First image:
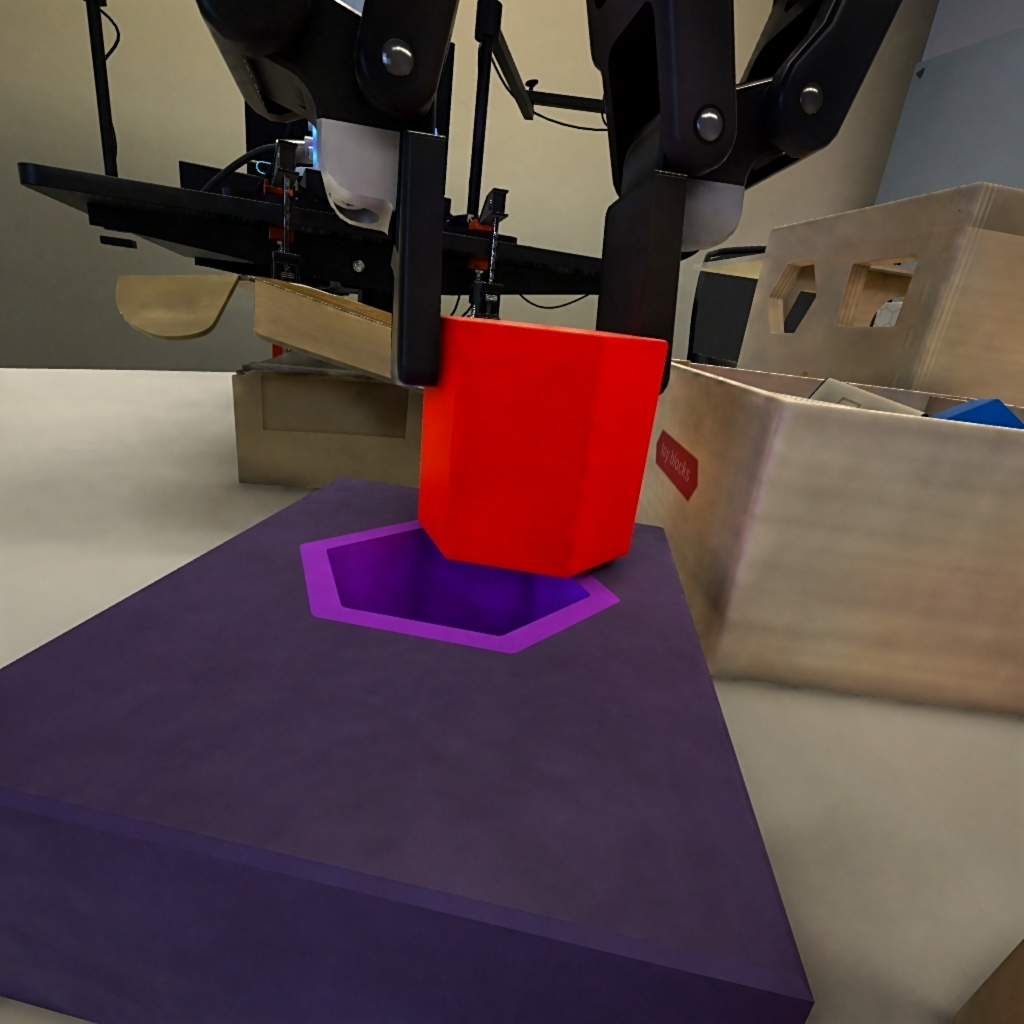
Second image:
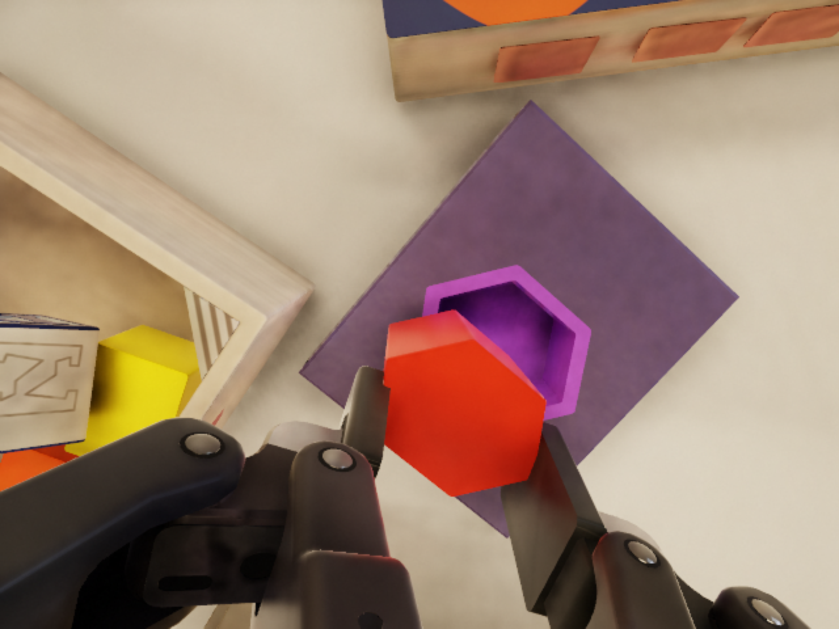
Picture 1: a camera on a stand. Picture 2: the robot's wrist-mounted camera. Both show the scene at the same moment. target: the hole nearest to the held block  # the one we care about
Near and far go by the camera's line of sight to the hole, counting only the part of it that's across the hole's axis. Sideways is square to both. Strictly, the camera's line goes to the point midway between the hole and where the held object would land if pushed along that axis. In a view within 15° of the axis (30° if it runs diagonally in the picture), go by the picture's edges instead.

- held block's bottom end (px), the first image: [520, 538]
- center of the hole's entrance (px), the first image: [455, 571]
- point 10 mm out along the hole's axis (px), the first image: [460, 518]
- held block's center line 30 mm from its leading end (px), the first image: [539, 383]
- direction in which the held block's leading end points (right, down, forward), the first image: [-0.10, 0.93, 0.34]
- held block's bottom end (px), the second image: [445, 370]
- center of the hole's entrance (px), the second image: [502, 351]
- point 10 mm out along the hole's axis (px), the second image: [508, 360]
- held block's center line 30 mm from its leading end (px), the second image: [457, 405]
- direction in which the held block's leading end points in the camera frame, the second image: [-0.04, -0.17, 0.98]
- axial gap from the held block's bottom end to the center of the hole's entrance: 2.4 mm
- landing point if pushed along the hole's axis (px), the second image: [445, 368]
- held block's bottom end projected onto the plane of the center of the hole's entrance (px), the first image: [519, 549]
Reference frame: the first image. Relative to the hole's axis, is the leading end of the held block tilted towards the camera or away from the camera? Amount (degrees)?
away, 1°
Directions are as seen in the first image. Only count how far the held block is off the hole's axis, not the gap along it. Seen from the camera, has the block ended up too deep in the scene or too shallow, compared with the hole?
Too deep
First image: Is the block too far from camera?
Yes
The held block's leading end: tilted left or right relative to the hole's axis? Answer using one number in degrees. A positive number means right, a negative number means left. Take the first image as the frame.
1
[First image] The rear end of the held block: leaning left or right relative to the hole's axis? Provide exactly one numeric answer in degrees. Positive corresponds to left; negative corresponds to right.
1
